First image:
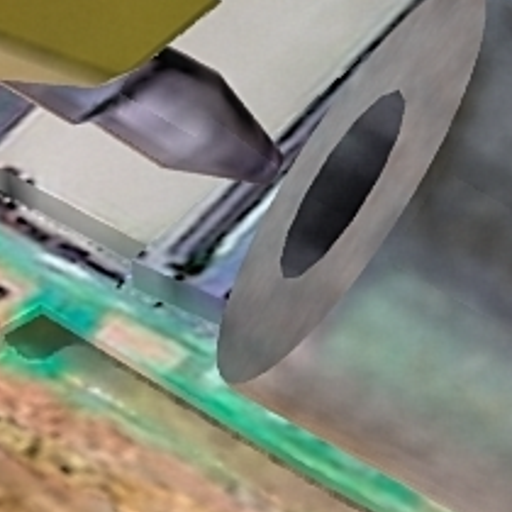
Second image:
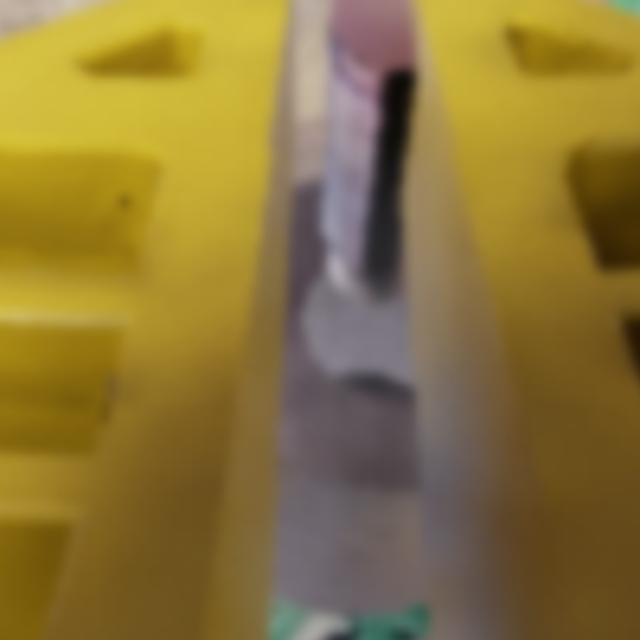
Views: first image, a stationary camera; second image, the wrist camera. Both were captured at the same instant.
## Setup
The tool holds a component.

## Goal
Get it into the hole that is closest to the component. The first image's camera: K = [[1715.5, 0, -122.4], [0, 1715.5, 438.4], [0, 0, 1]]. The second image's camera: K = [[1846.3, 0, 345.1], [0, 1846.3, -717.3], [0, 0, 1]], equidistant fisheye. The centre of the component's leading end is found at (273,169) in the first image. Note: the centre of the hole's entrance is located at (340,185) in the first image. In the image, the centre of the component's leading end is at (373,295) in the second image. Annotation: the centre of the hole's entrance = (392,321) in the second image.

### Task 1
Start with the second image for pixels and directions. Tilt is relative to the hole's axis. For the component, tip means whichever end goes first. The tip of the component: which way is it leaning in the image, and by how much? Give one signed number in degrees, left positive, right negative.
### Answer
-3°
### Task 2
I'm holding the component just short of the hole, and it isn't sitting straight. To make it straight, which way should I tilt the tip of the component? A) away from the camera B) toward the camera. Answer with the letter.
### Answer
B
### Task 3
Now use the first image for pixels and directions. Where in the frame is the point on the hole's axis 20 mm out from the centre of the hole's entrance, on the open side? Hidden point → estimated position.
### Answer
(29,8)
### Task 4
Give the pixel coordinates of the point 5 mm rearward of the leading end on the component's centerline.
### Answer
(197,125)
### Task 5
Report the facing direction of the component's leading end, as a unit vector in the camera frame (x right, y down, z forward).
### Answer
[0.87, 0.45, 0.19]
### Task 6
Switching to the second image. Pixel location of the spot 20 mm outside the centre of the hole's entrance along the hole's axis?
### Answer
(428,178)
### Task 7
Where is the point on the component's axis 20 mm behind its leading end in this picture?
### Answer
(385,162)
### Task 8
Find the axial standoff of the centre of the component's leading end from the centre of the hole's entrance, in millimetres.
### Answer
4.0
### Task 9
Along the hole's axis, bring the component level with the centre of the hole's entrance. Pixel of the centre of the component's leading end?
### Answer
(368,320)
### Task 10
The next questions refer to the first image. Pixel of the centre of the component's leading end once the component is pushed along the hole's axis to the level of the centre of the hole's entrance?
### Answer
(335,204)
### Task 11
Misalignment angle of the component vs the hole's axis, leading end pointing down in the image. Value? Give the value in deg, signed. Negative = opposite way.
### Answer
1
